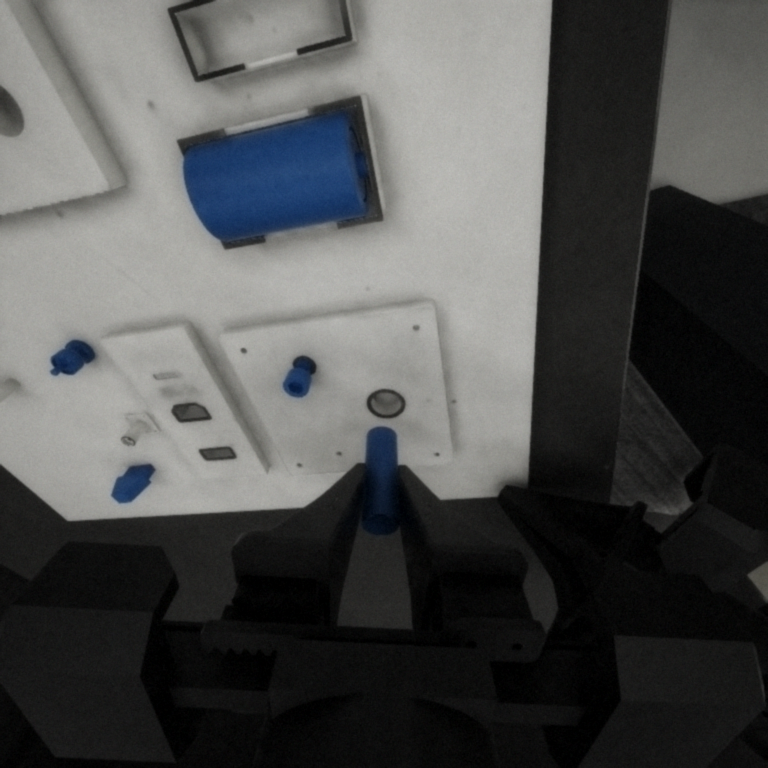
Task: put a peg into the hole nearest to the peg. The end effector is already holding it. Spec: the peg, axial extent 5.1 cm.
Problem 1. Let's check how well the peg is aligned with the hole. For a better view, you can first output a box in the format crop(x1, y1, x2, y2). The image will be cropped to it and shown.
crop(270, 340, 460, 530)
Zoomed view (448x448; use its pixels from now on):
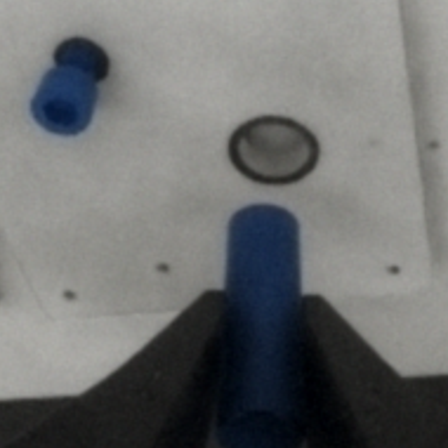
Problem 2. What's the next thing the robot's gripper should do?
Swing the peg's back end 3 deg left, pivoting on its leading end. Shift the peg 0.5 mm right and 3.2 mm closer to the camera. Then guide it straight in.
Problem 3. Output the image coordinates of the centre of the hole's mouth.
(273,151)
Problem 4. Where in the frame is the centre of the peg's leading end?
(263,227)
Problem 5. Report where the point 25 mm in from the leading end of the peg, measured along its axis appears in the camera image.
(261,319)
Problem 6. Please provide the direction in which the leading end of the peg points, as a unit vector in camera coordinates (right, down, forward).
[0.02, -0.63, 0.78]
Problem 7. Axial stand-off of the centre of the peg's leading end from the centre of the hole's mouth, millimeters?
22.1 mm
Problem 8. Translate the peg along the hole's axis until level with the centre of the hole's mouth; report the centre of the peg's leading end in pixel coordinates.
(270,161)
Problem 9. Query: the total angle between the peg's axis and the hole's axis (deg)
3
